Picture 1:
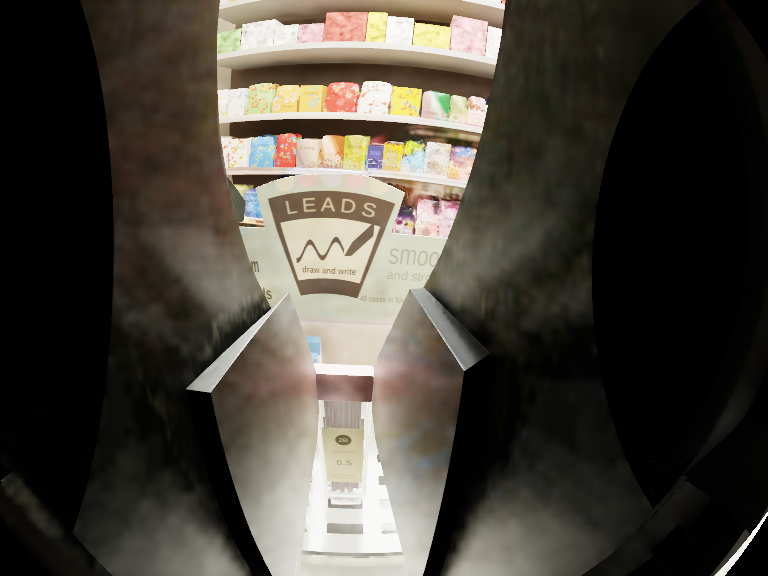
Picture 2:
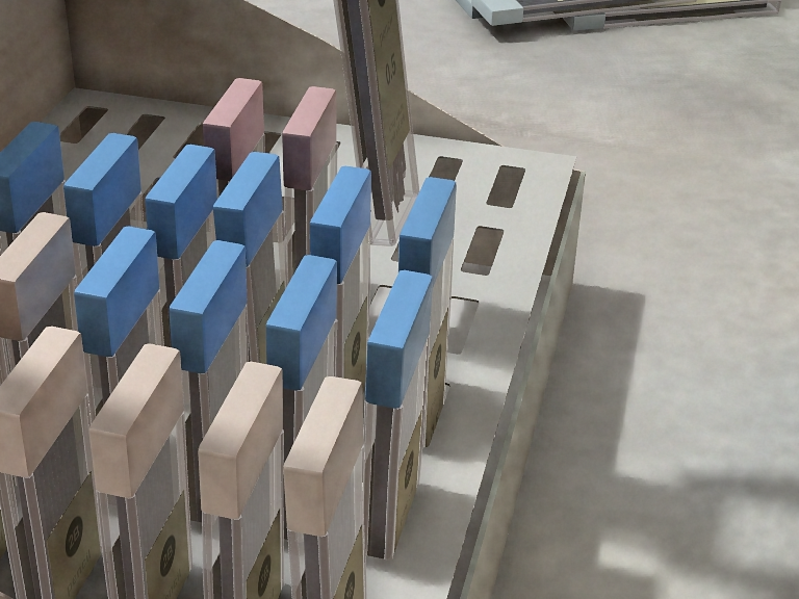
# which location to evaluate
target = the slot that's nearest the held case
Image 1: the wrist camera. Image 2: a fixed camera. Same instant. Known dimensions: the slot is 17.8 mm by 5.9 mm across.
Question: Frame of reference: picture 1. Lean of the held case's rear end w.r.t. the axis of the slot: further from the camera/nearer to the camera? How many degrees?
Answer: 7° further
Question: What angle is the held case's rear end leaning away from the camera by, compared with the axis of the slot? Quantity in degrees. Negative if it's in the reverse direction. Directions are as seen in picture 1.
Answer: +7
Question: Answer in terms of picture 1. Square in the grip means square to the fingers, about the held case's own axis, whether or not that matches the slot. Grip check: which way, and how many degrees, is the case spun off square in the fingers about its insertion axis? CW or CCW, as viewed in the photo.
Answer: CW 3°
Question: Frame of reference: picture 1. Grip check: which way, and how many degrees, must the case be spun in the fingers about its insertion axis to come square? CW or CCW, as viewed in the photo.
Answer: CCW 3°
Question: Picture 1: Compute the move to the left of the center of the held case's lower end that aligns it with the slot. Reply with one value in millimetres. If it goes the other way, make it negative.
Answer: +0.3
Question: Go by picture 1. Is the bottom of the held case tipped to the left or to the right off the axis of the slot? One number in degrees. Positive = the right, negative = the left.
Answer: +1
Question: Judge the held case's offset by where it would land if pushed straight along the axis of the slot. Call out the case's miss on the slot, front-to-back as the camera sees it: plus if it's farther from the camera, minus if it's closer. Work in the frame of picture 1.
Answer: -1.7 mm
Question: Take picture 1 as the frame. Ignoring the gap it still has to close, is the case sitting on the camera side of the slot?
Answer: Yes
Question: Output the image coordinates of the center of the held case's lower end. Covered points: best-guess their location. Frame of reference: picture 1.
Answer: (345, 492)
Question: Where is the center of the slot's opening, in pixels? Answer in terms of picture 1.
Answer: (345, 503)
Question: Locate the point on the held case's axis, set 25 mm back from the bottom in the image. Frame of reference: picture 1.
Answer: (344, 463)
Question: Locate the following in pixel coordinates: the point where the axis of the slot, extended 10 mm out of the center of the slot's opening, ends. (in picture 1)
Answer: (344, 497)
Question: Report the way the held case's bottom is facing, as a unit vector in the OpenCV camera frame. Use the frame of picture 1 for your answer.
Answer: [-0.07, 0.92, 0.39]
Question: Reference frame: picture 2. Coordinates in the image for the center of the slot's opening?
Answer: (382, 312)
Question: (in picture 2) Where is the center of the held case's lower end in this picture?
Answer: (393, 220)
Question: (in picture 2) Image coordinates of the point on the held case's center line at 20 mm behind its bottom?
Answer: (381, 119)
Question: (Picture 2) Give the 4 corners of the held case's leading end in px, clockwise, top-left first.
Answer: (392, 193), (421, 195), (395, 248), (365, 246)
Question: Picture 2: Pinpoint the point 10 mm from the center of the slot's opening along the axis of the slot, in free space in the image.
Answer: (383, 268)
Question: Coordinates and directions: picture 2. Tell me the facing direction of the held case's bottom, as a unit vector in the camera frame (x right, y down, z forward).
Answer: [0.10, 0.82, 0.56]
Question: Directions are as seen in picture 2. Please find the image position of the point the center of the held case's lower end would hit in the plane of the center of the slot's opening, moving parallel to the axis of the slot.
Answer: (391, 312)
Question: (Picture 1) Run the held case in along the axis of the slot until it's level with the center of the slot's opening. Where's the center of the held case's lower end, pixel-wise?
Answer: (345, 506)
